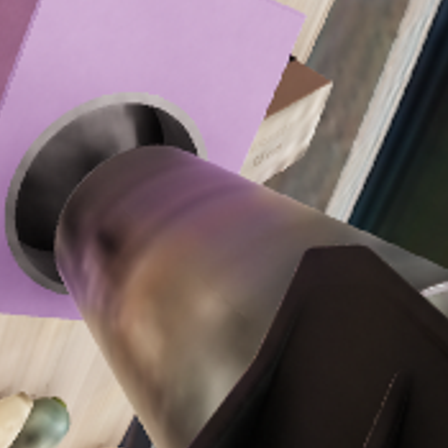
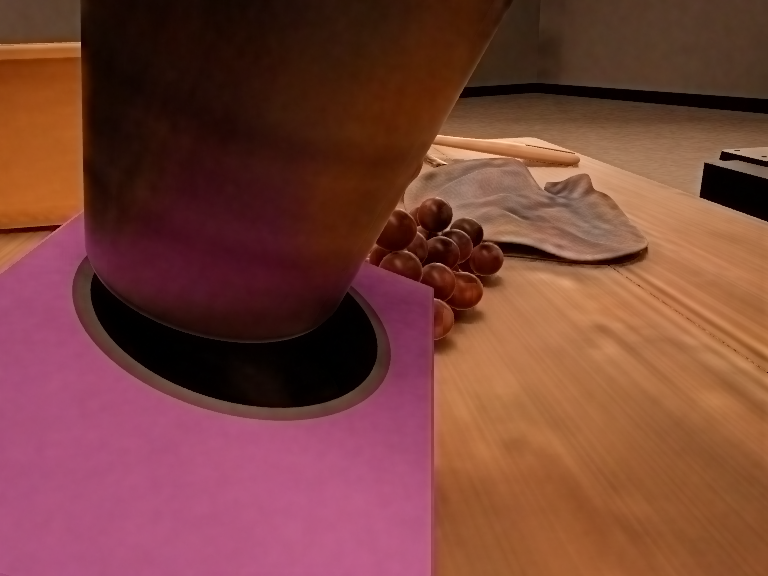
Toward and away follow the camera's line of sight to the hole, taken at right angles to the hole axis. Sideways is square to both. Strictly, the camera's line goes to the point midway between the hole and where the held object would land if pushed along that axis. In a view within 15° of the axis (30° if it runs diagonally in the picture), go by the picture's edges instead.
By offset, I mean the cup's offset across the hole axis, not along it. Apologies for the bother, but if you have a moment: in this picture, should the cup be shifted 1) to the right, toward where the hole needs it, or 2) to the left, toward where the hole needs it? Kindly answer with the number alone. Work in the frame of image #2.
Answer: 1

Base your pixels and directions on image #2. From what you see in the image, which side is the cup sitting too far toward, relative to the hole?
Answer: The left

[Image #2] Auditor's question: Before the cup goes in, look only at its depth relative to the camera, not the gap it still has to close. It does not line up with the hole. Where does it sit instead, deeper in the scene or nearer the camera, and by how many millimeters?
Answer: Deeper in the scene, 6.0 mm

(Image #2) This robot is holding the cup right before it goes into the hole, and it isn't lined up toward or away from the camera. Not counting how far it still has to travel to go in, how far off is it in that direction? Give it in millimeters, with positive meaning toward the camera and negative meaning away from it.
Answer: -6.0 mm
